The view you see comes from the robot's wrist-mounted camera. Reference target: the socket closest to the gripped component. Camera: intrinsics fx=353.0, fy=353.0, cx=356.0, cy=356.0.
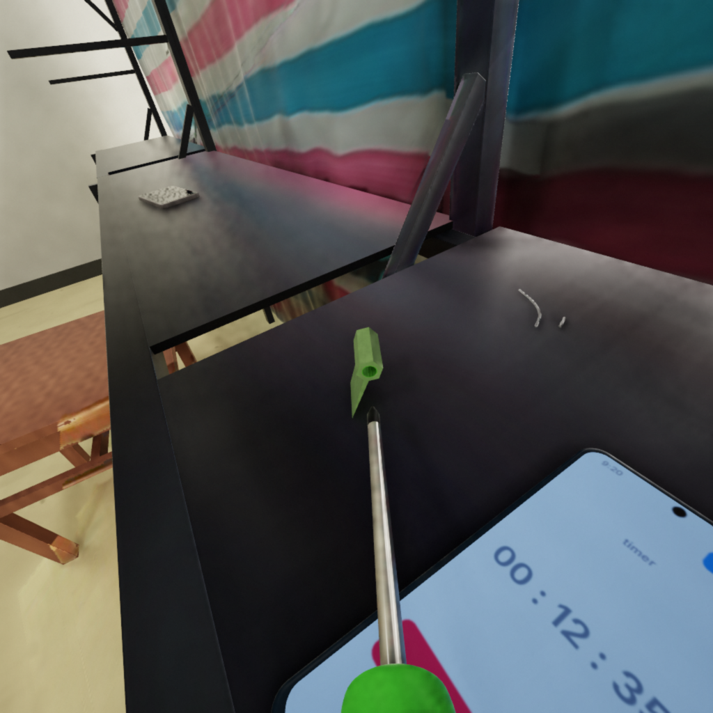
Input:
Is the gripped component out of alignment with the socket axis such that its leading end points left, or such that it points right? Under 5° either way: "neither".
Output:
neither
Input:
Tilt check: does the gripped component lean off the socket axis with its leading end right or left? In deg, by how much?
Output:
1° right
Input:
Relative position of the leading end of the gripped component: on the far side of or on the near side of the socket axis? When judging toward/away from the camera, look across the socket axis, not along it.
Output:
far side
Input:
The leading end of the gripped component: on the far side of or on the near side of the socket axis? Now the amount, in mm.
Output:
5.6 mm to the far side
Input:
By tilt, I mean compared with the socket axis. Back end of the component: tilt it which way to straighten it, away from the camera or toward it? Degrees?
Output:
Away from the camera, 15°
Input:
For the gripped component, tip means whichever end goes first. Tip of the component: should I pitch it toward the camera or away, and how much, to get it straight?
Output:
Toward, 15°
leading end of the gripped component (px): (372, 407)
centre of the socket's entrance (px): (369, 371)
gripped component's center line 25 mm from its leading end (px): (375, 439)
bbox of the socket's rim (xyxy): [362, 366, 376, 376]
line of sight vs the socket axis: 42°
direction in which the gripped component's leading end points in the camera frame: [0.00, -0.41, 0.91]
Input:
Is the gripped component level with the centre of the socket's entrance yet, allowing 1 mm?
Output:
no
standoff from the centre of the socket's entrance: 19.8 mm
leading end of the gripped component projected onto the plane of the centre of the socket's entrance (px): (369, 379)
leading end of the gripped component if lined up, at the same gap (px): (372, 399)
